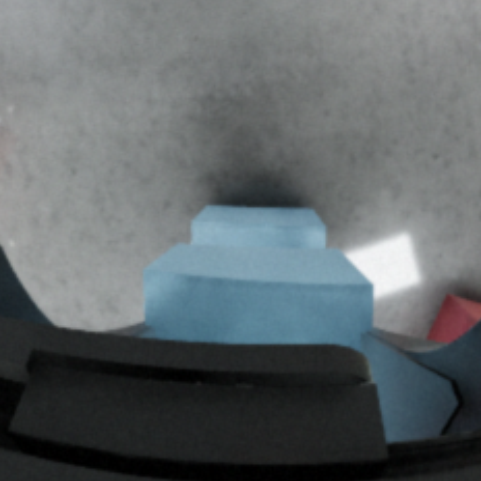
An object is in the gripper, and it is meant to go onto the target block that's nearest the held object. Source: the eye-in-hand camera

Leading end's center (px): [255, 321]
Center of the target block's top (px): [256, 293]
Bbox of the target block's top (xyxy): [189, 220, 327, 358]
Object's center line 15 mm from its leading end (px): [255, 332]
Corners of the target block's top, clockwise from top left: [191, 220], [327, 223], [319, 358], [189, 353]
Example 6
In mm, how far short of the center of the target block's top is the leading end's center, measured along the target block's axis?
Can't tell exactly at this size: roughly 24 to 48 mm. A closer look would settle it.
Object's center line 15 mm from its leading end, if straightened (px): [254, 335]
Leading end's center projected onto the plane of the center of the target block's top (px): [256, 295]
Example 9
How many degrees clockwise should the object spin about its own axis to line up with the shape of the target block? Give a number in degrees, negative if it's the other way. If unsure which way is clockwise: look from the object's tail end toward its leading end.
0
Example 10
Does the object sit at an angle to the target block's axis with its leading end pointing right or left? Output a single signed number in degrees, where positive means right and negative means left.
0
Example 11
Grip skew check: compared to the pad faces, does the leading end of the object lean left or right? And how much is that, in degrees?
0°
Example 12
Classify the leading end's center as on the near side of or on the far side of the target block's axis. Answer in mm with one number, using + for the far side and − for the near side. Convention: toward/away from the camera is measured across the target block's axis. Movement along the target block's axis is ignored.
+0.9
